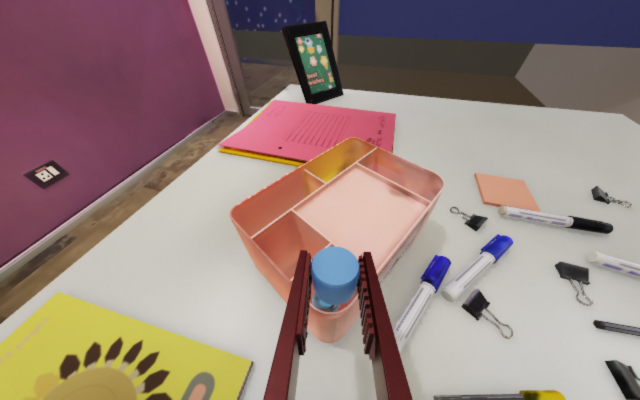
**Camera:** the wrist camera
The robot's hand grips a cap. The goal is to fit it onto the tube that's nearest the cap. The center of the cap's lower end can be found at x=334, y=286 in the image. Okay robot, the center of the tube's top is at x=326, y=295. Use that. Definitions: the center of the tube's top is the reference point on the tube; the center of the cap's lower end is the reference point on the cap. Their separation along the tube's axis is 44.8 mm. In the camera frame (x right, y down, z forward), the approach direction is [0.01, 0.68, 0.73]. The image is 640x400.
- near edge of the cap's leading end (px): x=333, y=306
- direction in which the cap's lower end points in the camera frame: [0.02, 0.82, 0.57]
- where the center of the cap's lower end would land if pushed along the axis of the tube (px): x=331, y=307
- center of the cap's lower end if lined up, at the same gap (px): x=327, y=271

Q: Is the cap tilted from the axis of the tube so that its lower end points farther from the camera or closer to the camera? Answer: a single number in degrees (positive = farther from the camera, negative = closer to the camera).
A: -12

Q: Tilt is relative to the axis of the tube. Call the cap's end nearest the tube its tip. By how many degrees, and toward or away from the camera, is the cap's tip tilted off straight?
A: 12 degrees, toward the camera.

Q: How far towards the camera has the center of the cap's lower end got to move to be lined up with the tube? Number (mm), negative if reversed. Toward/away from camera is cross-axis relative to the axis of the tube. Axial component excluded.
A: -8.8

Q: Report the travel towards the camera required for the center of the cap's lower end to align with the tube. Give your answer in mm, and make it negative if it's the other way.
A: -8.8

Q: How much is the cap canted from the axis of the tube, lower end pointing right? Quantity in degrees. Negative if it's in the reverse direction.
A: 2

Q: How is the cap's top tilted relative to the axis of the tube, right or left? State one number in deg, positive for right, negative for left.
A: -2
